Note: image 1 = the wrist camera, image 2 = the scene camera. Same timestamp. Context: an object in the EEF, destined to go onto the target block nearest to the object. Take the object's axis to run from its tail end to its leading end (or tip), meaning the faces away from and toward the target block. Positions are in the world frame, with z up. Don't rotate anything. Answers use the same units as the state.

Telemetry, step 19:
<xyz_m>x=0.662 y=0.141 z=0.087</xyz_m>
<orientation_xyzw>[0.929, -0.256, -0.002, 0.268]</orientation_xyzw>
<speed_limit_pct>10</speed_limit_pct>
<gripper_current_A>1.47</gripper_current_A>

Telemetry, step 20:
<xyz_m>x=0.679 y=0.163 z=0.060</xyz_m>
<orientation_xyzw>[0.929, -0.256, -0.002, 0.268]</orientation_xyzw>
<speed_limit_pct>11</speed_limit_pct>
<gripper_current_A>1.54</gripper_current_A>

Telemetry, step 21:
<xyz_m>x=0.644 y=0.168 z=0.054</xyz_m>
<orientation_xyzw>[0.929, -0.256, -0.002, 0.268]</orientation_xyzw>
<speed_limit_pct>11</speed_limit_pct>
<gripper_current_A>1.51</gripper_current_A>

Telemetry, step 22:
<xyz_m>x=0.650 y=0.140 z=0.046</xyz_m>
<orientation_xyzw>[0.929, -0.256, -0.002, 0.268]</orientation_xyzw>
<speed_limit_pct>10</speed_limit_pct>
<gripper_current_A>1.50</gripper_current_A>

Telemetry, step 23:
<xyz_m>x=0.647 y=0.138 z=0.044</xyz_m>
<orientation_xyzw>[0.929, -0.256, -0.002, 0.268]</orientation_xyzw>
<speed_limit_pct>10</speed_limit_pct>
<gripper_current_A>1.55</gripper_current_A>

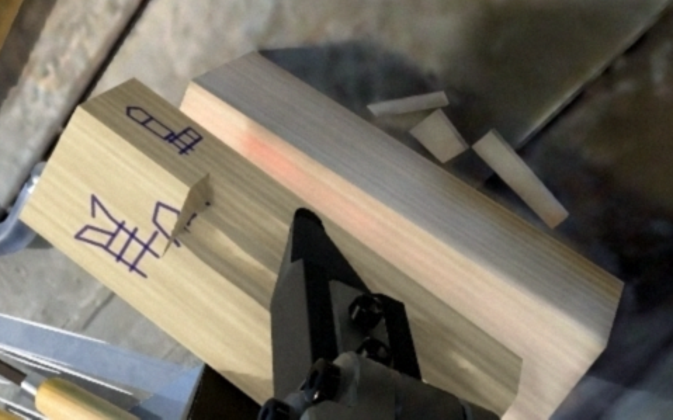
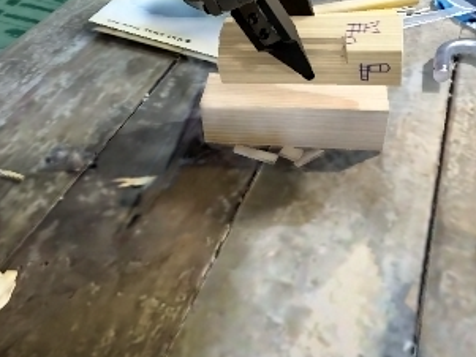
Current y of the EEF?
0.138
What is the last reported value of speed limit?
10%
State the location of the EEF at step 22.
x=0.650 y=0.140 z=0.046
